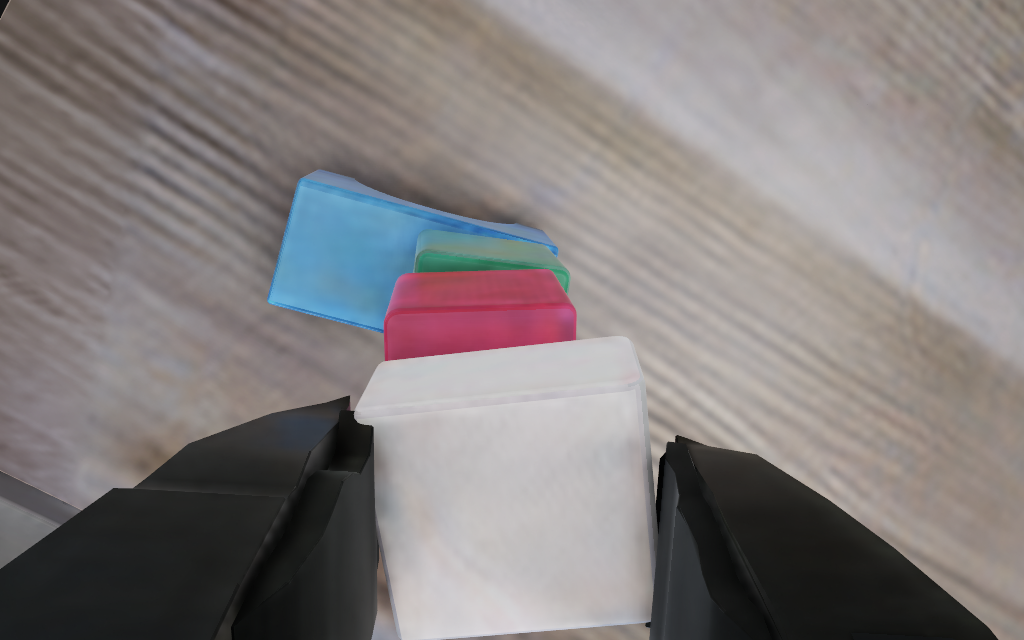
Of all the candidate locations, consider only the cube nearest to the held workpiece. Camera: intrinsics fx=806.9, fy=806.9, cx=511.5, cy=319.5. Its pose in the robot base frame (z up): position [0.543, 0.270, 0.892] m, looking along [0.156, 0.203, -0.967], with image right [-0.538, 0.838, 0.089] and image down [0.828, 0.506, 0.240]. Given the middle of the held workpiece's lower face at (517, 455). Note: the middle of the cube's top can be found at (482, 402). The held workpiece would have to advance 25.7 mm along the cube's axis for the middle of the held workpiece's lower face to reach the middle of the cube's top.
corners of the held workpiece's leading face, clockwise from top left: (376, 359), (630, 331), (649, 545), (416, 566)
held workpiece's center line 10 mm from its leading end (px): (514, 497)
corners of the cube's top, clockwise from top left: (381, 308), (578, 304), (574, 488), (389, 496)
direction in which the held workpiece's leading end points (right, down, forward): [0.04, -0.31, 0.95]
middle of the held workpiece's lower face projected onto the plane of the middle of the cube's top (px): (501, 388)
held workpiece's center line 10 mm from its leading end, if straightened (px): (525, 491)
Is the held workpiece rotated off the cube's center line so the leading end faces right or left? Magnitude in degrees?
right, 8 degrees
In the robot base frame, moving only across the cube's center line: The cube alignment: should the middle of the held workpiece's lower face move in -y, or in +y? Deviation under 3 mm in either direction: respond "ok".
ok
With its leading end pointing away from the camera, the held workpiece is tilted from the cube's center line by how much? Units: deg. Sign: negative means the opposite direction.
-3
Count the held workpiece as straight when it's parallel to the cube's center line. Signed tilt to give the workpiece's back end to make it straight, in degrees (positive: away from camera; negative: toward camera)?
-3°
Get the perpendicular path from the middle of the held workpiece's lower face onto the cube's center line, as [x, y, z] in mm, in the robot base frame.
[3.4, -1.4, 0.0]
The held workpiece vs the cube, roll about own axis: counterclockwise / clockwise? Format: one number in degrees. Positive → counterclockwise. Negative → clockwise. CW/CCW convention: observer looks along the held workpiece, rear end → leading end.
+8
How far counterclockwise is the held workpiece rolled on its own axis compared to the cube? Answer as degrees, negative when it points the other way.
+8
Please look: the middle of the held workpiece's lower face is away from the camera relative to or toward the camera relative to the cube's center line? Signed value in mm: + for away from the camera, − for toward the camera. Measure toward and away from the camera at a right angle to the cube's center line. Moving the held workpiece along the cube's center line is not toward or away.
-1.5
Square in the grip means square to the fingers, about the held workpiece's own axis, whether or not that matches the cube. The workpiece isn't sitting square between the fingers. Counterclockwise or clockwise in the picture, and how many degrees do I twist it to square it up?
Clockwise, 10°
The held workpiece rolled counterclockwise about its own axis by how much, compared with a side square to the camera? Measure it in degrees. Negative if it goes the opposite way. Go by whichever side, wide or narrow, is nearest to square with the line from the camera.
+11
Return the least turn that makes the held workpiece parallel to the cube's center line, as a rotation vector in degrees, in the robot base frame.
[-4, -7, 0]
